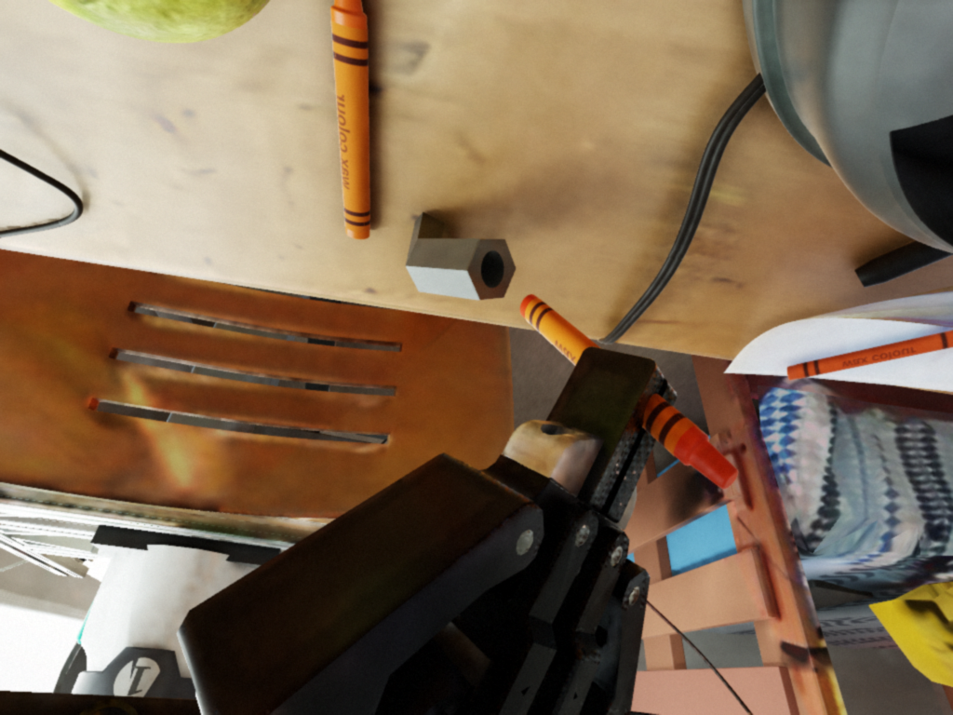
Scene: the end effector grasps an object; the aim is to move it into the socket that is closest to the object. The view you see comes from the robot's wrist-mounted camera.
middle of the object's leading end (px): [527, 305]
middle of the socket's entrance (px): [492, 269]
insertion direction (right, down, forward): [-0.66, -0.18, 0.73]
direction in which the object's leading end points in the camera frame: [-0.41, -0.51, 0.76]
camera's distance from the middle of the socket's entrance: 15.7 cm
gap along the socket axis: 3.3 mm
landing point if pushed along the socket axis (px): [520, 304]
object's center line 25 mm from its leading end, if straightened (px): [588, 313]
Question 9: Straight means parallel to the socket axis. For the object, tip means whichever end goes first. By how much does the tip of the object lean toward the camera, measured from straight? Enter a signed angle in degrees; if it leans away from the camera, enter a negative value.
-13.6°
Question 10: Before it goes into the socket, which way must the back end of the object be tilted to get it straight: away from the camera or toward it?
The back end must be tilted 13.6° away from the camera.
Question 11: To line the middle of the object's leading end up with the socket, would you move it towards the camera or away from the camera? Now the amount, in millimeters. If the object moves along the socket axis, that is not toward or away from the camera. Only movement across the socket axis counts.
15.2 mm towards
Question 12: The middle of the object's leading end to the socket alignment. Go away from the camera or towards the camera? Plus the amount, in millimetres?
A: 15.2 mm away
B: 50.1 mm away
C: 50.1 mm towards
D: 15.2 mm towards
D
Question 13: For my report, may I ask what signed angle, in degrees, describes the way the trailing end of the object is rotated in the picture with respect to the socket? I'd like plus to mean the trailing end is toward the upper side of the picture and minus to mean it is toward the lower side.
-19.7°
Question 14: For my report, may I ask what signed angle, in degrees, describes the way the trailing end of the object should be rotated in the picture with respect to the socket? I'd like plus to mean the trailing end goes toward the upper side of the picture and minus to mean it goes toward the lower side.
+19.7°
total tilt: 23.8 degrees
